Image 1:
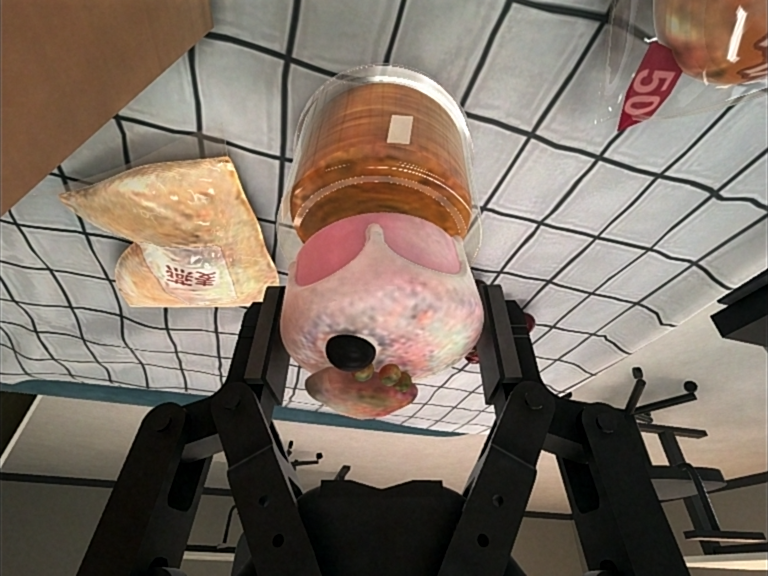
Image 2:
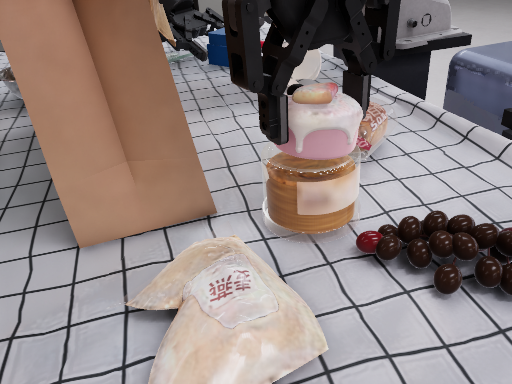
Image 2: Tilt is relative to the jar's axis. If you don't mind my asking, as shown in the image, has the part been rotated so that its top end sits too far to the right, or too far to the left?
Its top end sits 5.1° too far to the right.
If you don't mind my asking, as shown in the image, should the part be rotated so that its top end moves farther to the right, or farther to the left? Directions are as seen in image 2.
Its top end should move 5.1° farther to the left.
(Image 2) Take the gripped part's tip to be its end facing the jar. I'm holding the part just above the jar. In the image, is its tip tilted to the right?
No
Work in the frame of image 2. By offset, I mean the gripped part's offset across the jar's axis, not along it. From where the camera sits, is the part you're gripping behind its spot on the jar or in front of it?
In front
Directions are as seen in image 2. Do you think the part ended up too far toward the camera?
Yes
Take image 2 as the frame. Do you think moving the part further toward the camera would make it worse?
Yes
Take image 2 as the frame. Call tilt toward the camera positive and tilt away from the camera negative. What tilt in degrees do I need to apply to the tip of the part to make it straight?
-2.9°
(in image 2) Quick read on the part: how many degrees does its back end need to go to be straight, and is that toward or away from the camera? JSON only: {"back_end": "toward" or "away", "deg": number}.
{"back_end": "toward", "deg": 2.9}
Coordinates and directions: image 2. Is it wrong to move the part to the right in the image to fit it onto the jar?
Yes
